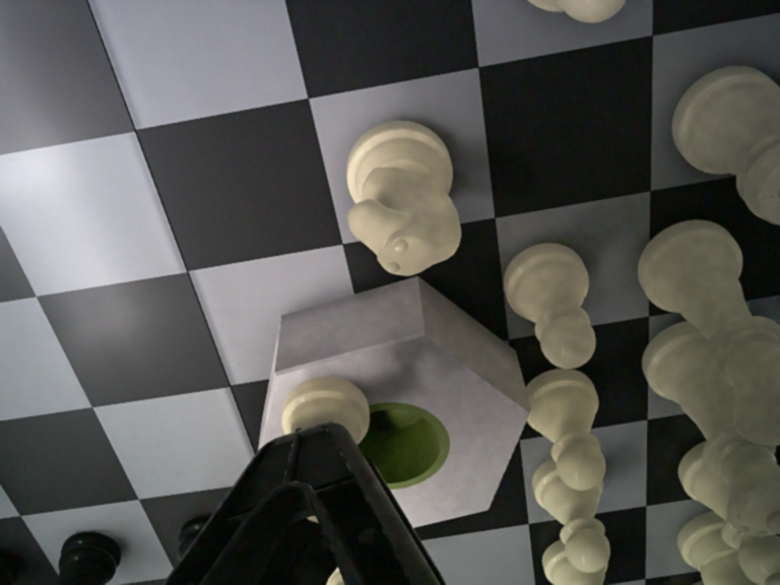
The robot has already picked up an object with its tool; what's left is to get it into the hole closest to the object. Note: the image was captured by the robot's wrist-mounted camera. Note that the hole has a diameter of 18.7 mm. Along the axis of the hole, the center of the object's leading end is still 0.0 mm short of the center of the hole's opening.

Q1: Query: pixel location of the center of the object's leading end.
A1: (326,408)
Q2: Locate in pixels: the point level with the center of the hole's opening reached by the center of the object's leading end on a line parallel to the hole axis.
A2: (326,408)
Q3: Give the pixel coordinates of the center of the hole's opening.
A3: (389,447)
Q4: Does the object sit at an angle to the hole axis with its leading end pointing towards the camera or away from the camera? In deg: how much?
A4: 0°
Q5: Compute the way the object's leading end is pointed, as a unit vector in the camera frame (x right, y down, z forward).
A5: [-0.04, -0.56, 0.83]
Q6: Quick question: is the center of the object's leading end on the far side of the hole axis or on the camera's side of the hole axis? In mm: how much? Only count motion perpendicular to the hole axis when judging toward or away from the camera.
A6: 9.8 mm to the camera's side
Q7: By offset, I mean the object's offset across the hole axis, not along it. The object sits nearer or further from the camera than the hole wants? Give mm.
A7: Nearer, 9.8 mm.
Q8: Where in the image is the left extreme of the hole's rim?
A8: (338,448)
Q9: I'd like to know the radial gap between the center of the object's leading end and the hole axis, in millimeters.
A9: 15.0
